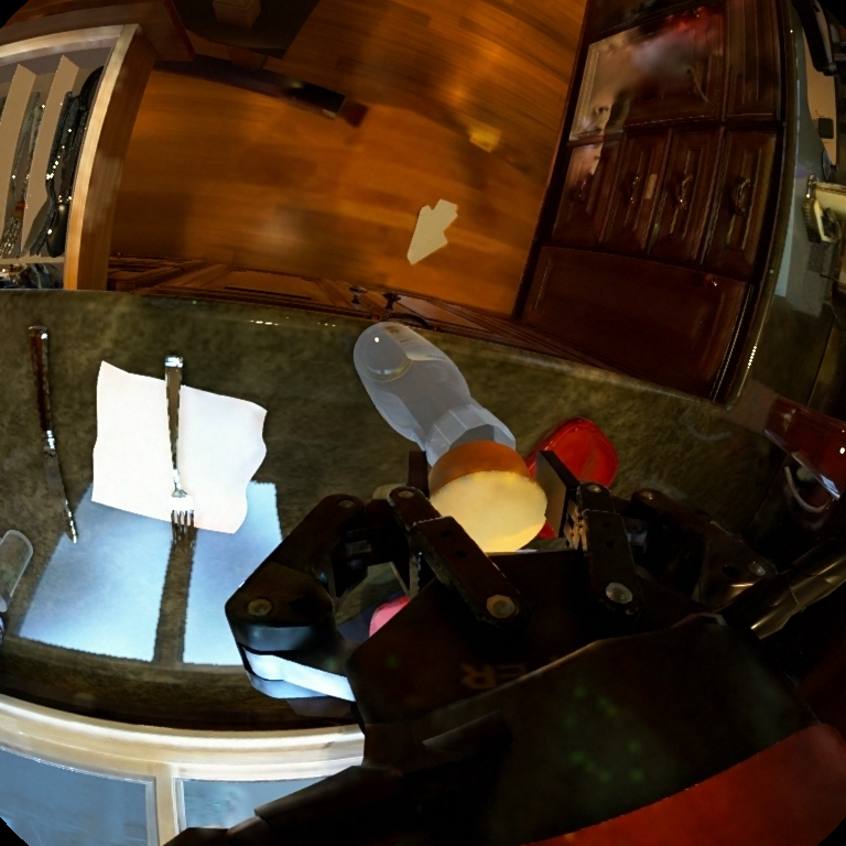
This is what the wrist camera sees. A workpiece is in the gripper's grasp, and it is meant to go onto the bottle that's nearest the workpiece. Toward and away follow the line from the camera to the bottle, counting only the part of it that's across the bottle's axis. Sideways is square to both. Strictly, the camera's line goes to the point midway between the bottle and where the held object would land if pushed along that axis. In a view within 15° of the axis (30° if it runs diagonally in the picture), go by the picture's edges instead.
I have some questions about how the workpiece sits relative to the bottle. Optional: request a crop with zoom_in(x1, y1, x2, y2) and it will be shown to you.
zoom_in(370, 380, 550, 560)
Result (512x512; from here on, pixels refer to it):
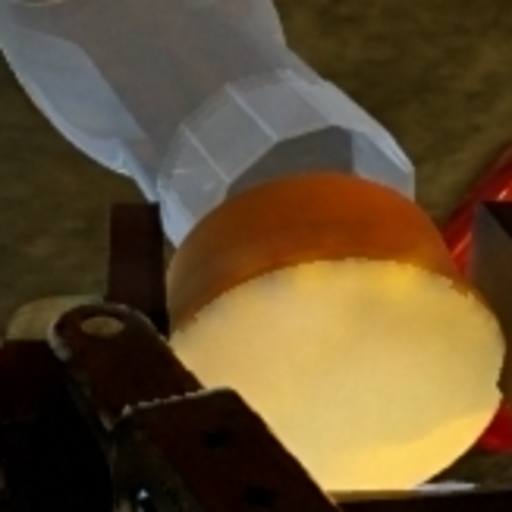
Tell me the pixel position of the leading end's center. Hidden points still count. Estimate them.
(308, 291)
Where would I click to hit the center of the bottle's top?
(312, 227)
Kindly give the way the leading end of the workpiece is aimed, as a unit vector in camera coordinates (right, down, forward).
[-0.02, -0.53, 0.85]
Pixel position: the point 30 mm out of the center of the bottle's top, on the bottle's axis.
(401, 327)
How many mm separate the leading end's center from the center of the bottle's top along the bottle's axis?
14.2 mm
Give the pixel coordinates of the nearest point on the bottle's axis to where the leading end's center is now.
(352, 271)
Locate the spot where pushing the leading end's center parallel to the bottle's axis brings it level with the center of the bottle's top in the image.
(270, 245)
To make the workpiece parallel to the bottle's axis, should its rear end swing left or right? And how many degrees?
18 degrees right
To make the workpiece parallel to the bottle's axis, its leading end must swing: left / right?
Left
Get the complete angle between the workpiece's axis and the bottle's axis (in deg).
19
